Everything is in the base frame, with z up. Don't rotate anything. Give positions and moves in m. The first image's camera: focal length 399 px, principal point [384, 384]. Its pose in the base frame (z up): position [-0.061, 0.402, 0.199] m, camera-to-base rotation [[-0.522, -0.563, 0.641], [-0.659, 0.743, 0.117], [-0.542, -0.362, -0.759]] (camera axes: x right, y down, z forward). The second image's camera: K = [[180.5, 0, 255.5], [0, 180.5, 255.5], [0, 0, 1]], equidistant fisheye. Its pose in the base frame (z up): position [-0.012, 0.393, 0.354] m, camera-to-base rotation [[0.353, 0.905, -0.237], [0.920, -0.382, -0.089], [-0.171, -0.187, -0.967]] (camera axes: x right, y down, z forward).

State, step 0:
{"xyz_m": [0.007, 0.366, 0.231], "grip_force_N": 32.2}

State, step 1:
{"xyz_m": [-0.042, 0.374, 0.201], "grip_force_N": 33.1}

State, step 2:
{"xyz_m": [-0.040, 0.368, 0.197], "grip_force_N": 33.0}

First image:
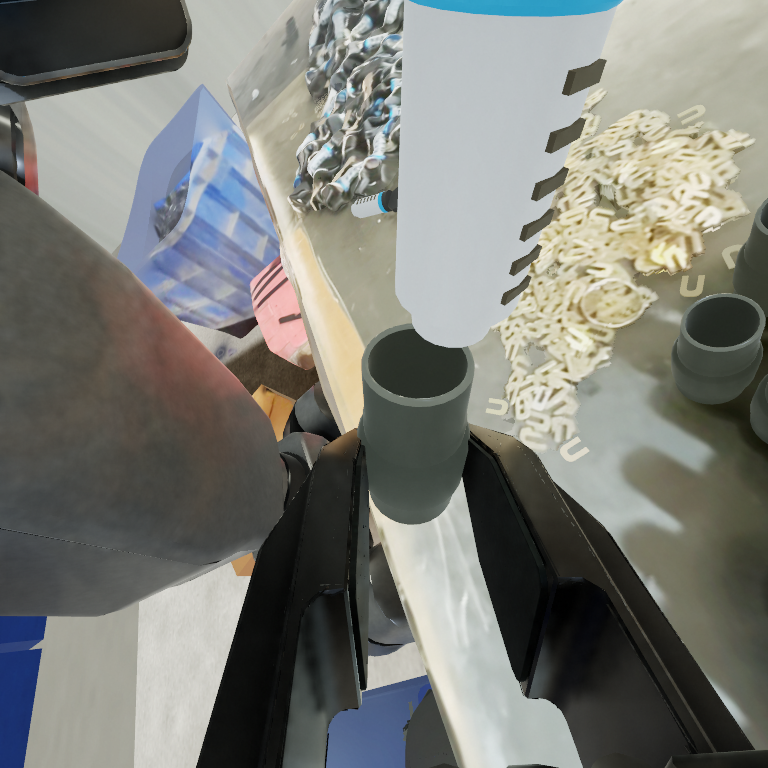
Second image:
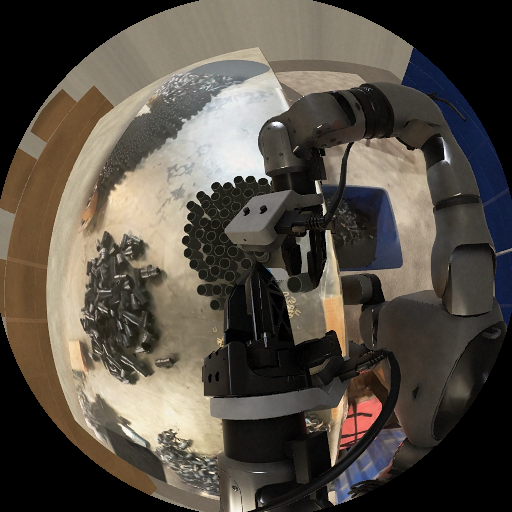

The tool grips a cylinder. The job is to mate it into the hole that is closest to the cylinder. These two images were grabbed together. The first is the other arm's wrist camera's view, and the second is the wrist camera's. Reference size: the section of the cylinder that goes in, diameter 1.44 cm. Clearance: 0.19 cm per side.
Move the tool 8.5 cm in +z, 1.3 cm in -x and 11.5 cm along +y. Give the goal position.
[-0.053, 0.483, 0.282]

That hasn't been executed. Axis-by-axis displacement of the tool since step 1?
[0.002, -0.006, -0.004]
